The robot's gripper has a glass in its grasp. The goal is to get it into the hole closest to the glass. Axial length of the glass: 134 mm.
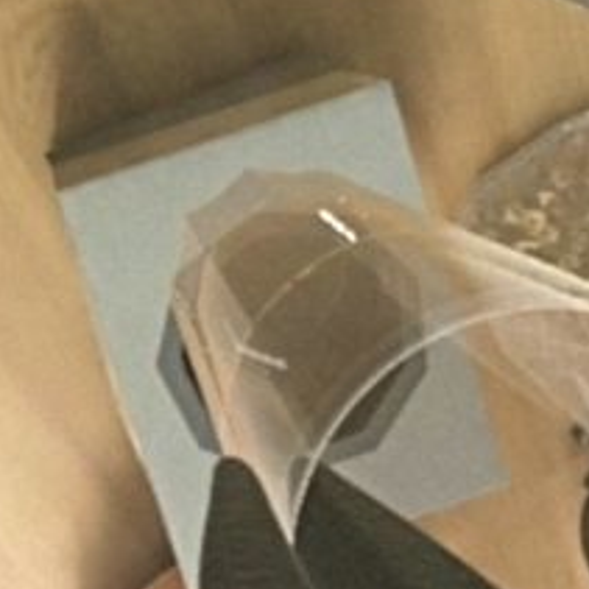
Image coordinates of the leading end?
(275, 269)
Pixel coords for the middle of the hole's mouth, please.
(294, 344)
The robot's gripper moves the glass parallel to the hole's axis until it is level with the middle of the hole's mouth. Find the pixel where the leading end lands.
(268, 262)
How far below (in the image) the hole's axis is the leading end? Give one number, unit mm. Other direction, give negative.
-27.5
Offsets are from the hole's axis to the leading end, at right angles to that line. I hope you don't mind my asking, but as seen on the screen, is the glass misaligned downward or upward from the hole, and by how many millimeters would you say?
Upward, 27.5 mm
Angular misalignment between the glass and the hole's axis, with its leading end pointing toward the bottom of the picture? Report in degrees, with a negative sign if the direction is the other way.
-1
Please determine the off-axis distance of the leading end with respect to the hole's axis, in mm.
29.0 mm
